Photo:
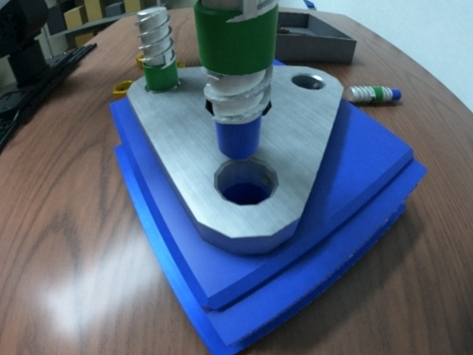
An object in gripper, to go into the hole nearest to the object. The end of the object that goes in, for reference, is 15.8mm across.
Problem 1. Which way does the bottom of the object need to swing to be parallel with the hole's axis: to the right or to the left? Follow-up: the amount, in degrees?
left, 1°

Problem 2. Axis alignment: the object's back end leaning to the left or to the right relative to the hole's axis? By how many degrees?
left, 1°

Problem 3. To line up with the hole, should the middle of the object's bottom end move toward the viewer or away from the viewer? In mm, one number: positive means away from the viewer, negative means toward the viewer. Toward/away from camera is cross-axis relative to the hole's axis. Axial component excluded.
-12.3

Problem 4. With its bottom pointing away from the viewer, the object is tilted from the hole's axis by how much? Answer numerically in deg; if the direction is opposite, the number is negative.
+8

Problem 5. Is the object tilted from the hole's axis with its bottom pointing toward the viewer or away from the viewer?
away

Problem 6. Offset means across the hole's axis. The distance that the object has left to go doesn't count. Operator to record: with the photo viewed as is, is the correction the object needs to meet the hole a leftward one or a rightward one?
Rightward

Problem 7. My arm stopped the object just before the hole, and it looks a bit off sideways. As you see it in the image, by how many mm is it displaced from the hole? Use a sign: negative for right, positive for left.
+3.0 mm
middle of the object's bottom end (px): (238, 147)
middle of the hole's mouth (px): (246, 179)
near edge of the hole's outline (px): (245, 205)
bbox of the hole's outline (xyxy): [215, 157, 277, 204]
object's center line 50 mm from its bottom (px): (236, 18)
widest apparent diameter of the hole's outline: 62 px
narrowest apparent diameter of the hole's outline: 47 px
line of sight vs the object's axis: 39°
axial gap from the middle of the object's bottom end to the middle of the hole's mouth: 4.3 mm
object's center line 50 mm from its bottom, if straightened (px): (239, 11)
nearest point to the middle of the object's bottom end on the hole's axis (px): (246, 171)
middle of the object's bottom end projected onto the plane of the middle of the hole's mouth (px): (238, 155)
